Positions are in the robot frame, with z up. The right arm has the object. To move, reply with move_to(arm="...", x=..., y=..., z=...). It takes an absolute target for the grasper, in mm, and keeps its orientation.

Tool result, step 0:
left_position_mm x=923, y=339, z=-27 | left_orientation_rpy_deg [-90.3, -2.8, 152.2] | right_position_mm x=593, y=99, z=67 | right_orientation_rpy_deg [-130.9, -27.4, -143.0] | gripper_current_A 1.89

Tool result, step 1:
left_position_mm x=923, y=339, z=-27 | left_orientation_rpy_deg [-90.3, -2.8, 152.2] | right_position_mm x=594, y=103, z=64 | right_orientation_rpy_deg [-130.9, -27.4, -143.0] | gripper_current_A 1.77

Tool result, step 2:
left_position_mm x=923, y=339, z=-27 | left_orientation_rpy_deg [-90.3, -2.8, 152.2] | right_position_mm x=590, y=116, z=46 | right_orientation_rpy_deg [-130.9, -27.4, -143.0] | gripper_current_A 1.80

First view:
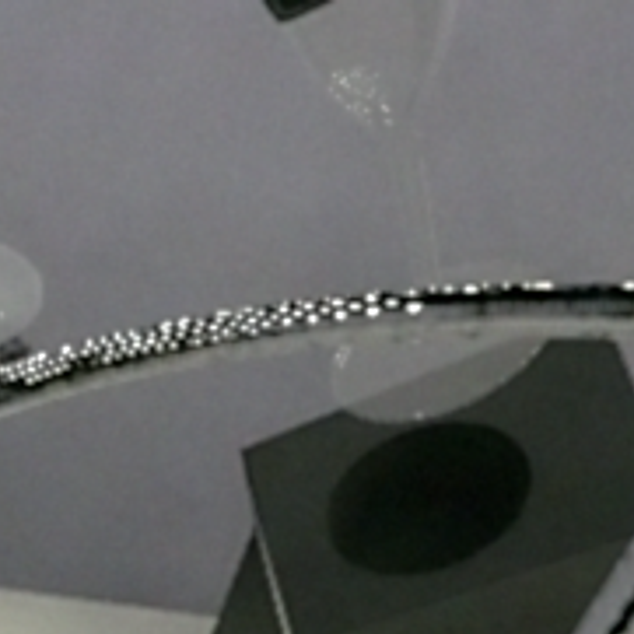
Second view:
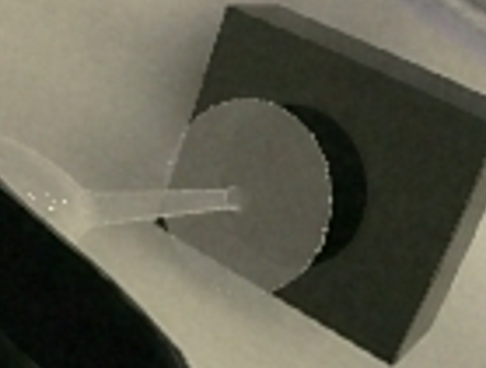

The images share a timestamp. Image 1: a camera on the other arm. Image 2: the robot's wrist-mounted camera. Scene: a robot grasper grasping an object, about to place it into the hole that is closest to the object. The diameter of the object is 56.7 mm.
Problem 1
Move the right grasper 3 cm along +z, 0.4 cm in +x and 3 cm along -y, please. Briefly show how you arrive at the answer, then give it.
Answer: Now at x=590, y=116, z=46
Move by x=4, y=-30, z=30
x: 590 + 4 = 594
y: 116 - 30 = 86
z: 46 + 30 = 76
Answer: move_to(arm="right", x=594, y=86, z=76)
